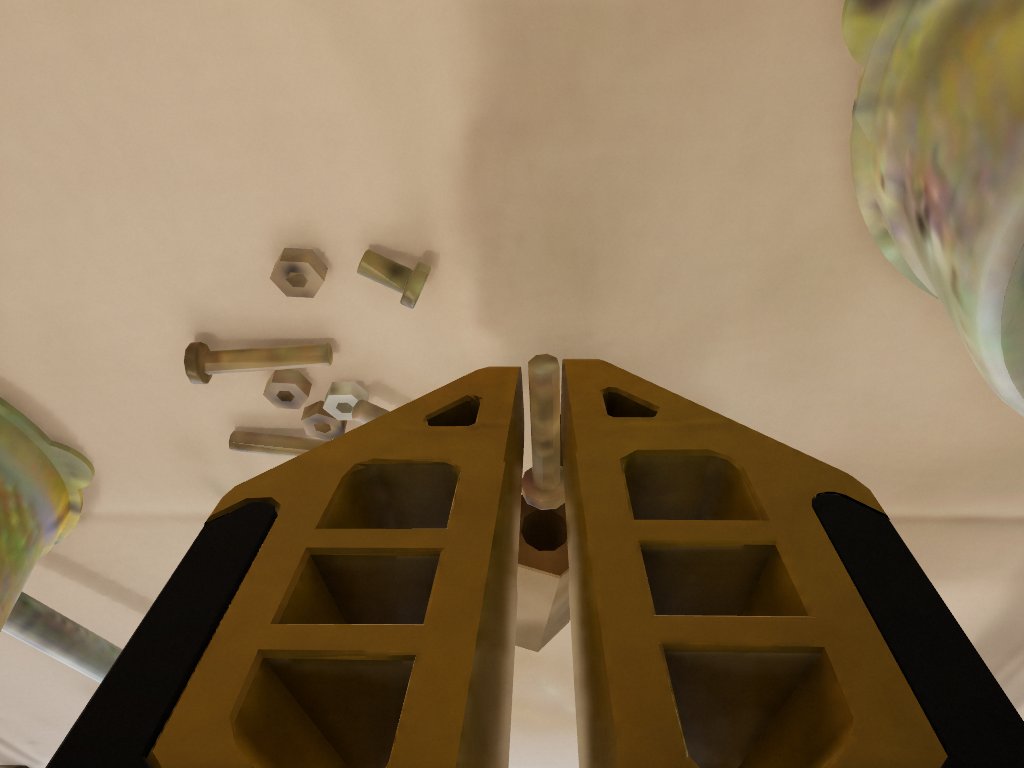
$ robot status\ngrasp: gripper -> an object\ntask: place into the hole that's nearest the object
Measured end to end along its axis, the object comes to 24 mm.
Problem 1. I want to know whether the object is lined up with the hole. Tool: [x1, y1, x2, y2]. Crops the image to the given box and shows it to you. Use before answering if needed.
[390, 320, 760, 690]
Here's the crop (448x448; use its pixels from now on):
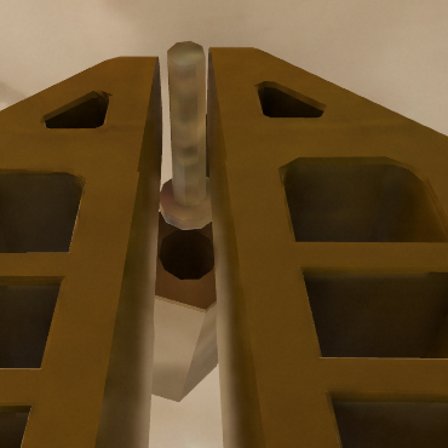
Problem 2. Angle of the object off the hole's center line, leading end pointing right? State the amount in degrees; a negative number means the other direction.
9
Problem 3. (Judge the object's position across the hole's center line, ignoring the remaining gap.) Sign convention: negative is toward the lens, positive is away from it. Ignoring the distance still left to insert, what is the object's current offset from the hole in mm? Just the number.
-5
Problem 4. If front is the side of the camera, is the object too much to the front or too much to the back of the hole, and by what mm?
Too much to the front, 5 mm.
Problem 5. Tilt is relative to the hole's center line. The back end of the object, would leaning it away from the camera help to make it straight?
No
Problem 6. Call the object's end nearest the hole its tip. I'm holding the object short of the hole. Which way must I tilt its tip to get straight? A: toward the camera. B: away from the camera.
B
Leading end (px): [189, 207]
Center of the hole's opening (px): [187, 254]
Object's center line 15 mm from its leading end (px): [187, 112]
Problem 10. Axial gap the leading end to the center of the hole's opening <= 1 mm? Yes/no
No
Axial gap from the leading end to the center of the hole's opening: 17 mm
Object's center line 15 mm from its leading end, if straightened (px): [208, 124]
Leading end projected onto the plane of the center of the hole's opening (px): [171, 283]
